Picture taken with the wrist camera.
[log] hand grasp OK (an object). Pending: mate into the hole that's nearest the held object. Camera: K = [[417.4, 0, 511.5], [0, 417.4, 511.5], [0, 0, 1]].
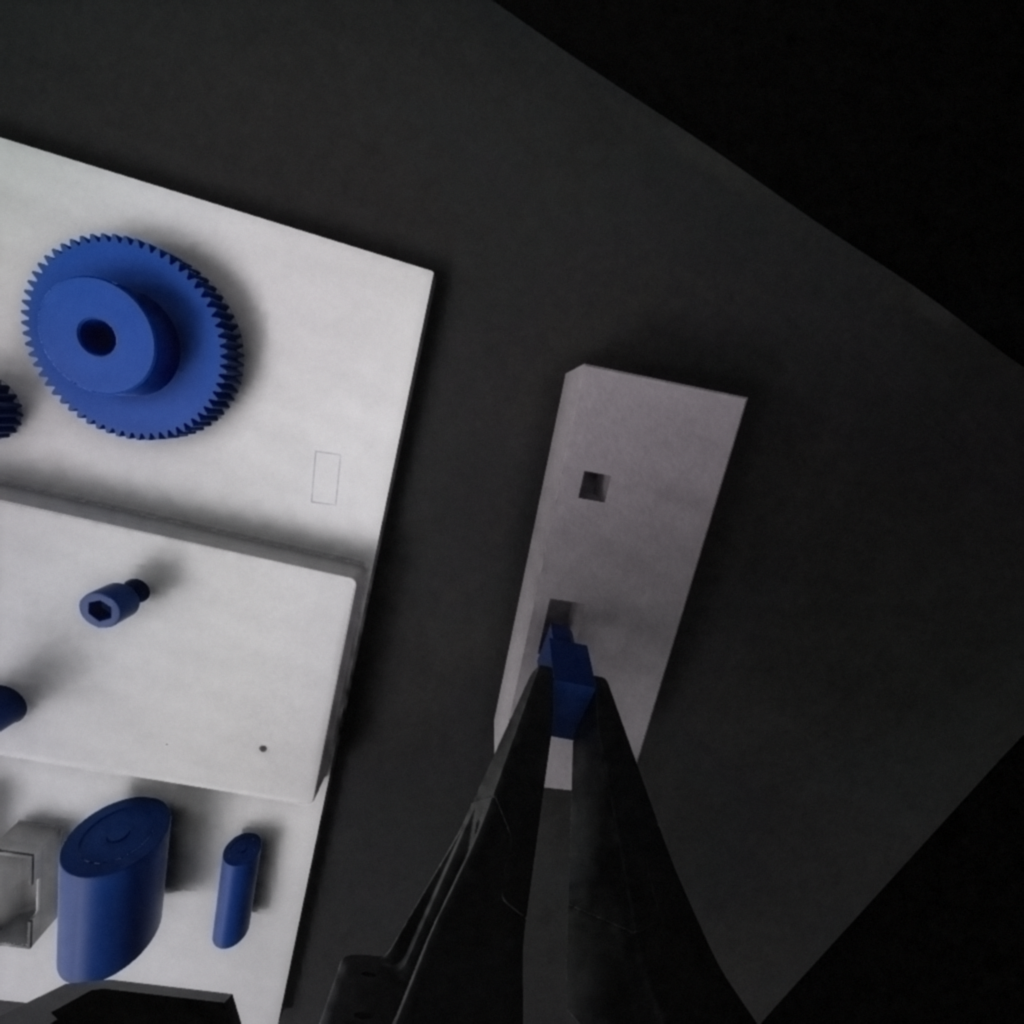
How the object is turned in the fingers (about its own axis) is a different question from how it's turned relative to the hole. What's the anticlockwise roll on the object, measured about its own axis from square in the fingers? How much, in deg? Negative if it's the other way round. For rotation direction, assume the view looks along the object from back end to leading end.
+1.2

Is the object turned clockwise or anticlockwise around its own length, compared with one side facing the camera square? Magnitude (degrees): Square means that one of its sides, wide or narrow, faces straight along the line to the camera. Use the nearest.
Clockwise, 22.4°

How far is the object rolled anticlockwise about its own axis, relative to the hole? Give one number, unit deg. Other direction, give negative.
-3.3

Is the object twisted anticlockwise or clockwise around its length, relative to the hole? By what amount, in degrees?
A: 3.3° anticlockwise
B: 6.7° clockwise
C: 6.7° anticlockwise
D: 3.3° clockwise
D

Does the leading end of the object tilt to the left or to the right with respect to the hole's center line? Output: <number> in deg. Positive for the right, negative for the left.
+6.0

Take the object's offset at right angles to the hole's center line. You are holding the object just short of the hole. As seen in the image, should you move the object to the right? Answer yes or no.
Yes

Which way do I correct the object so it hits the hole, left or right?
right

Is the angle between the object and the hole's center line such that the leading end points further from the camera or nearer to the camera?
Nearer

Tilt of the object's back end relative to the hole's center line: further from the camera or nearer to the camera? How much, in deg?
Further, 9.2°

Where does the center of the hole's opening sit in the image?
[561, 629]

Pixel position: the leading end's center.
[555, 644]

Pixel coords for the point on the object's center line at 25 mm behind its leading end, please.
[563, 706]

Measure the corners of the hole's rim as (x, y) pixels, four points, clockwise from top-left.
[550, 598], [585, 603], [572, 658], [537, 653]

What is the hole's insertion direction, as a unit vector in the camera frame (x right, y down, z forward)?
[-0.05, -0.23, 0.97]

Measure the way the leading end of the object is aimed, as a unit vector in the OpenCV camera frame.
[0.00, -0.41, 0.91]

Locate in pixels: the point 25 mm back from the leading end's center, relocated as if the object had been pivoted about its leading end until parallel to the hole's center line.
[569, 693]

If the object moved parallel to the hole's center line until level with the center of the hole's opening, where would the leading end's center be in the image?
[551, 631]
